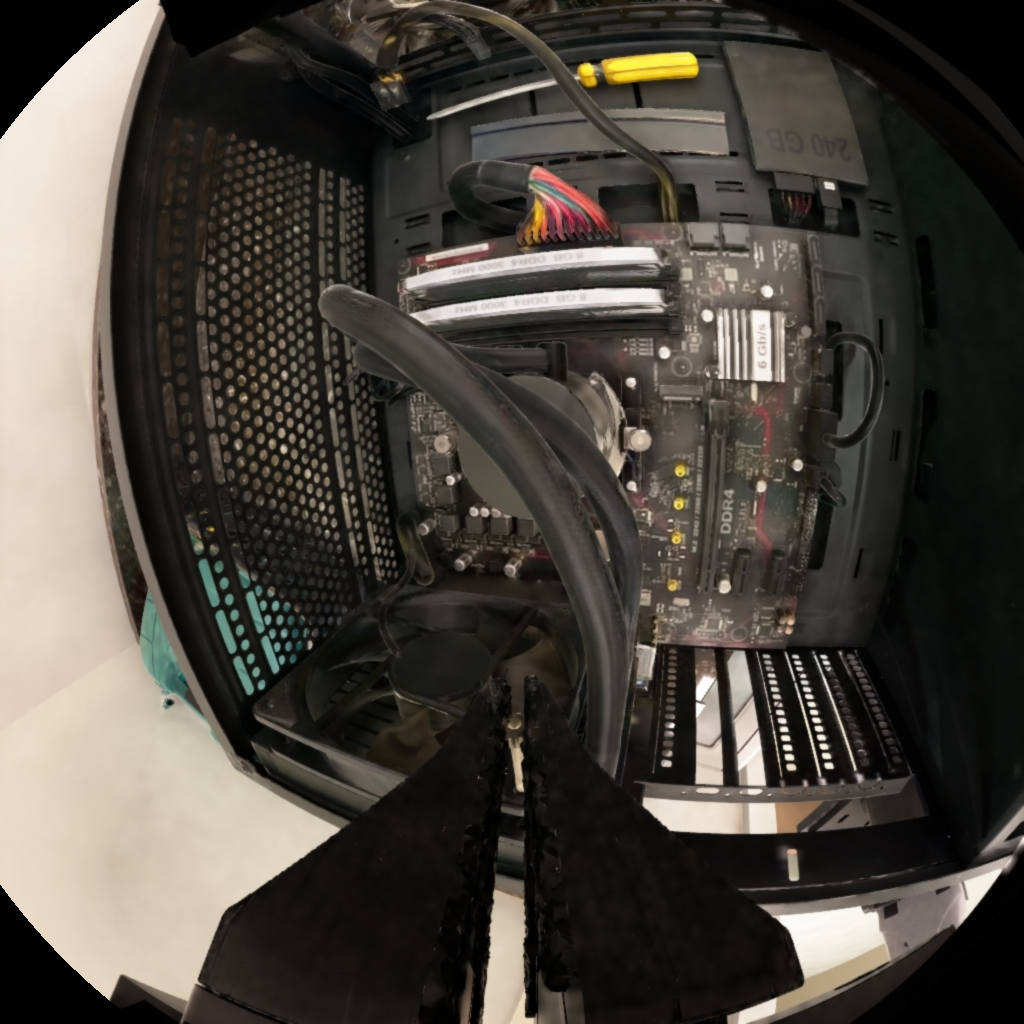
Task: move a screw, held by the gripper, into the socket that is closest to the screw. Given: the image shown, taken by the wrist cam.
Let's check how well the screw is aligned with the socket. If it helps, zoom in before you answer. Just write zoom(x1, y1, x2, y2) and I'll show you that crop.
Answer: zoom(470, 690, 590, 810)
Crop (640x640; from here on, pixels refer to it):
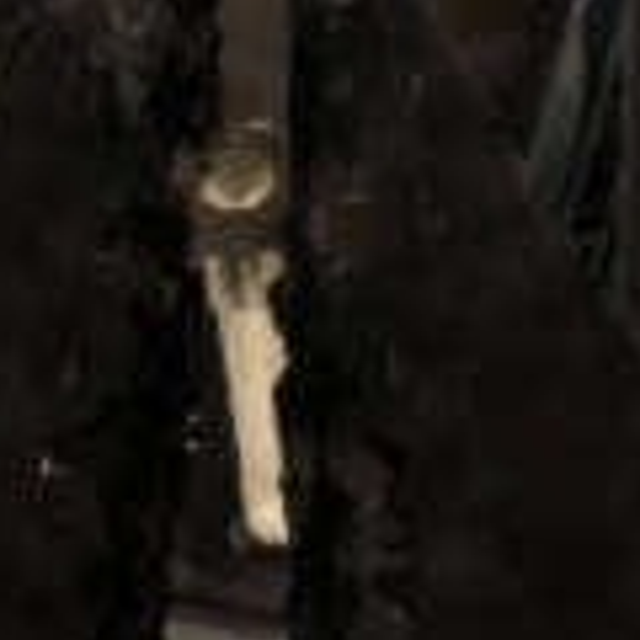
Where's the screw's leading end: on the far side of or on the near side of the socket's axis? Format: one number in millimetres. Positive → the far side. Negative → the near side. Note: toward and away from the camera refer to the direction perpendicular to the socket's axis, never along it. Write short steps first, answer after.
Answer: Leading end at (279, 519), socket at (272, 533)
Gap along the axis ≈ 2.0 mm
Pushed straight in, it lands at (281, 539)
Its miss has a component of 6.8 px to the near side
Scale that way ≈ 13.67 px/mm
Offset = 6.8 / 13.67 = 0.5 mm
Final answer: -0.5
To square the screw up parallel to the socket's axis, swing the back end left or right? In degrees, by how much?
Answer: right, 1°
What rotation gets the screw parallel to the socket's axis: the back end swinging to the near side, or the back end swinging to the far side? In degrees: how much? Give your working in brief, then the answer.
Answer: If it were straight, the screw would be seen about 36° from end-on
It's seen about 26° from end-on
Its back end leans 36 - 26 = 10° to the near side, so its leading end points to the far side
Final answer: far side, 10°
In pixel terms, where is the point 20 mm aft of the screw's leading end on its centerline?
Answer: (257, 351)
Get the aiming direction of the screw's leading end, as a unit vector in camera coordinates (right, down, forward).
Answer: [0.07, 0.88, 0.48]
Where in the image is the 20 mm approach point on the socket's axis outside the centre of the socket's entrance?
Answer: (253, 311)
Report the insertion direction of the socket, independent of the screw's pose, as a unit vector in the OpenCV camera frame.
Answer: [0.06, 0.95, 0.30]
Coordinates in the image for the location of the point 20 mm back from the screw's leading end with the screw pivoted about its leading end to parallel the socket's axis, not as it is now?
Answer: (260, 291)
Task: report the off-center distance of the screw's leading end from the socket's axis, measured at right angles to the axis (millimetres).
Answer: 0.7 mm
